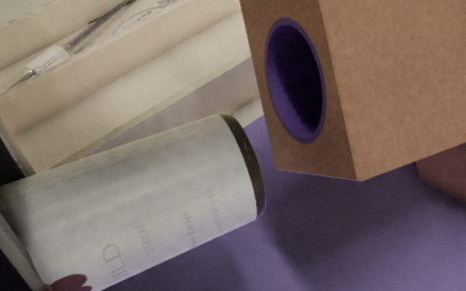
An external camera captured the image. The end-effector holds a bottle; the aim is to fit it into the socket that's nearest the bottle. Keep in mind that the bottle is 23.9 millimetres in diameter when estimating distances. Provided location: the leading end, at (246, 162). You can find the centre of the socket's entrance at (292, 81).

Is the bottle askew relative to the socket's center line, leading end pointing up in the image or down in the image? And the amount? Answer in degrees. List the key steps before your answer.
Leading end at (246, 162)
30 mm back along its center line: (95, 221)
If it were straight, that would be at (91, 208)
The difference has a component of 15.5 px down in the image
At about 5.46 px/mm, that's 15.5 / 5.46 = 2.8 mm
Its back end leans asin(2.8 / 30) = 5° that way, so its leading end points up in the image
Answer: up, 5°

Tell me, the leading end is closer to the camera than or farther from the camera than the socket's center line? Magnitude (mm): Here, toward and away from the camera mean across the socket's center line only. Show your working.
Leading end at (246, 162), socket at (292, 81)
Gap along the axis ≈ 15.7 mm
Pushed straight in, it lands at (309, 143)
Its miss has a component of 2.2 px closer to the camera
Scale that way ≈ 1.88 px/mm
Offset = 2.2 / 1.88 = 1.2 mm
Answer: closer, 1.2 mm

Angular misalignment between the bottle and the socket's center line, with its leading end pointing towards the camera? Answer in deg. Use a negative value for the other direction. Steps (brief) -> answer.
If it were straight, the bottle would be seen about 71° from end-on
It's seen about 78° from end-on
Its back end leans 78 - 71 = 7° farther from the camera, so its leading end points closer to the camera
Answer: 7

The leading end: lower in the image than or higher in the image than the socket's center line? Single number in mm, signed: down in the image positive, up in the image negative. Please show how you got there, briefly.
Leading end at (246, 162), socket at (292, 81)
Gap along the axis ≈ 15.7 mm
Pushed straight in, it lands at (309, 143)
Its miss has a component of 64.2 px down in the image
Scale that way ≈ 4.22 px/mm
Offset = 64.2 / 4.22 = 15.2 mm
Answer: 15.2

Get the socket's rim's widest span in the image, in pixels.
115 px

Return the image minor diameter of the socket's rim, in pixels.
51 px

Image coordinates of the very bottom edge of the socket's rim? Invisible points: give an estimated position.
(305, 137)

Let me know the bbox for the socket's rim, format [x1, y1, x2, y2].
[267, 24, 322, 137]

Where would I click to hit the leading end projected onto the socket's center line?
(229, 94)
